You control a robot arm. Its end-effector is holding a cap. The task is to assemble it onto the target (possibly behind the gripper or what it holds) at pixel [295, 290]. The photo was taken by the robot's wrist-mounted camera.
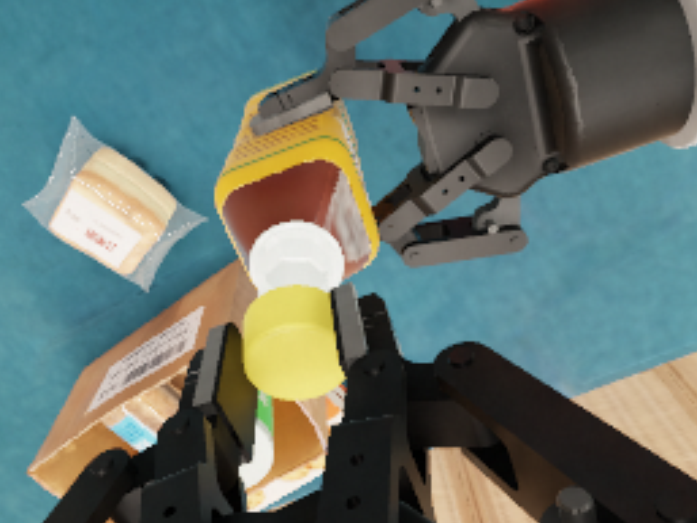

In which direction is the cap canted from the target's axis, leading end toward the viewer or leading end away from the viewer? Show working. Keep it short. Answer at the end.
If it were straight, the cap would be seen about 33° from end-on
It's seen about 42° from end-on
Its rear end leans 42 - 33 = 9° away from the viewer, so its leading end points toward the viewer
So: Toward
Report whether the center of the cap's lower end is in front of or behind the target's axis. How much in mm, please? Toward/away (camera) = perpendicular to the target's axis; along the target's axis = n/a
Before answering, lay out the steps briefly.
Leading end at (295, 324), target at (295, 290)
Gap along the axis ≈ 17.3 mm
Pushed straight on, it lands at (295, 295)
Its miss has a component of 5.4 px away from the viewer
Scale that way ≈ 2.67 px/mm
Offset = 5.4 / 2.67 = 2.0 mm
So: 2.0 mm behind
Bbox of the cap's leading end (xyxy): [243, 284, 346, 360]
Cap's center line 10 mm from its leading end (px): (296, 347)
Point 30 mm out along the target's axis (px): (294, 342)
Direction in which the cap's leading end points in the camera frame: [-0.05, -0.64, 0.77]
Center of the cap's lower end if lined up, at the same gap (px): (294, 318)
